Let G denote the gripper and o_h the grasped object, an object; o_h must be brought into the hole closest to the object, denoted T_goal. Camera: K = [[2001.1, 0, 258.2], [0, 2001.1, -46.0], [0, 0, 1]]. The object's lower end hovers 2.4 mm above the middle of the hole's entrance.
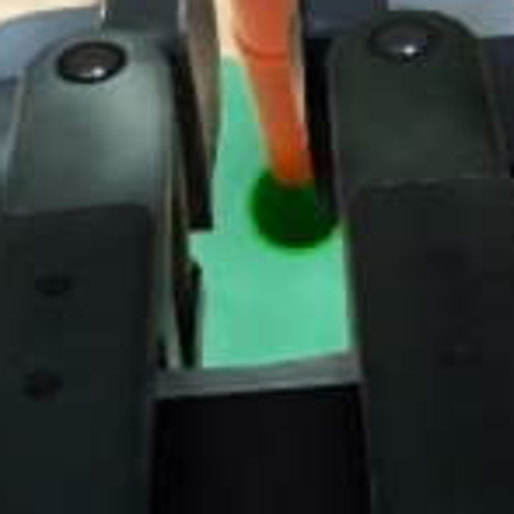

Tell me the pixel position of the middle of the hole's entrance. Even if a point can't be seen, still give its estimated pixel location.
[298, 203]
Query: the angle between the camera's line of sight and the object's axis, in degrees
11°
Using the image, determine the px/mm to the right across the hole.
6.3
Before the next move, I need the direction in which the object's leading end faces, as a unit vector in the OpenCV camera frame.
[0.05, 0.29, 0.96]
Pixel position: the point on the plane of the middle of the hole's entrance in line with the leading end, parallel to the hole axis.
[296, 161]
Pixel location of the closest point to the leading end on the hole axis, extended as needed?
[296, 196]
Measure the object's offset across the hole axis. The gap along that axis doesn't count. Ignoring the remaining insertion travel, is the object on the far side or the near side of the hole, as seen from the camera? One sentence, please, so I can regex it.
It is on the far side.
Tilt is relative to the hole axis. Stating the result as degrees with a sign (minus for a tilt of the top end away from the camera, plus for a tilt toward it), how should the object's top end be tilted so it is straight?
-15°
